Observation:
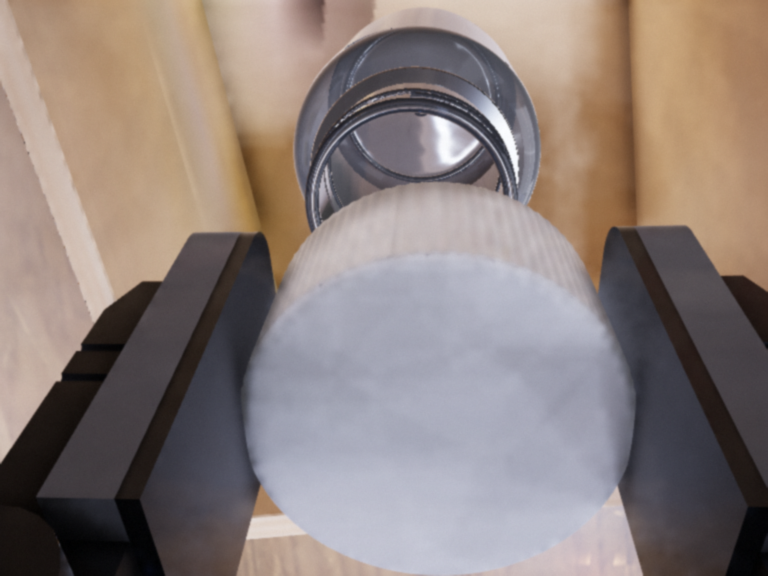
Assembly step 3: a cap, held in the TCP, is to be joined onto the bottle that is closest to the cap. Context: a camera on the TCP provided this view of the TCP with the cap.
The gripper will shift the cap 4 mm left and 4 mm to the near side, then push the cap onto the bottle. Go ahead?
Yes. It's already straight, so go ahead.

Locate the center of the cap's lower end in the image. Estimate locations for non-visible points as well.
x=434, y=335

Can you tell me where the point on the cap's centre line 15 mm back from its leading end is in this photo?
x=434, y=413

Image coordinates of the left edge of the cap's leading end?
x=274, y=326

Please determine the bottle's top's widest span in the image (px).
216 px

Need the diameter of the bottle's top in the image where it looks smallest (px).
205 px

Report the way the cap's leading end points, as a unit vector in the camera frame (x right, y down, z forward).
[0.06, -0.45, 0.89]

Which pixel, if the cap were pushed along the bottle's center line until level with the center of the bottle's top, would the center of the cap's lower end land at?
x=435, y=234

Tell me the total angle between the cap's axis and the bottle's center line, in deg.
2°
